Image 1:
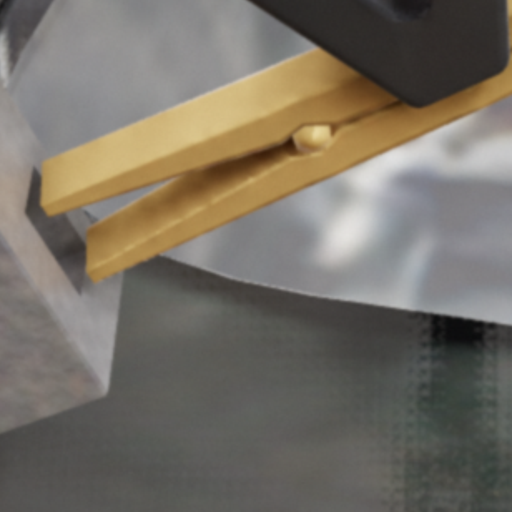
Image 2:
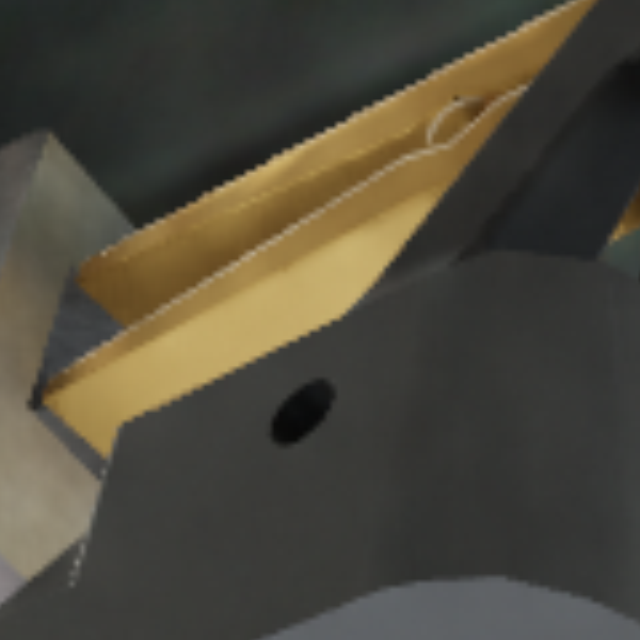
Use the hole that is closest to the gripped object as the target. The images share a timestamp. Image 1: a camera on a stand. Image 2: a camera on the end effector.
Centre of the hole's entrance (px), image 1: (57, 231)
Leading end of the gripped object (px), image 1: (68, 222)
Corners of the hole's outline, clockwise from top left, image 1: (33, 164), (88, 248), (80, 297), (24, 212)
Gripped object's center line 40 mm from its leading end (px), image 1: (328, 109)
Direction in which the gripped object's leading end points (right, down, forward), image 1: [-0.91, 0.38, 0.19]
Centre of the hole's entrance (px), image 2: (94, 382)
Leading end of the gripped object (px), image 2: (108, 372)
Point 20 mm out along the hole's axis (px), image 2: (307, 291)
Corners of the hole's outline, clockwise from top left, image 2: (71, 263), (157, 359), (120, 503), (27, 407)
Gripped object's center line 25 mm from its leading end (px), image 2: (363, 239)
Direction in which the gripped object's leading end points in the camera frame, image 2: [-0.80, 0.43, 0.42]
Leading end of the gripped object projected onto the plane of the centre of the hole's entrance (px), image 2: (89, 380)
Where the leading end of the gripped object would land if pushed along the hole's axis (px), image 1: (56, 227)

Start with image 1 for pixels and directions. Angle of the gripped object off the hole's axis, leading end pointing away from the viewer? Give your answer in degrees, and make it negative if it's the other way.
-4

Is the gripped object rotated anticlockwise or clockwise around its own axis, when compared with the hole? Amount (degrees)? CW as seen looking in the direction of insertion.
Anticlockwise, 1°

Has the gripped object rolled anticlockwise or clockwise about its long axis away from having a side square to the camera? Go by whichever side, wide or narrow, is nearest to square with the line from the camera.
Anticlockwise
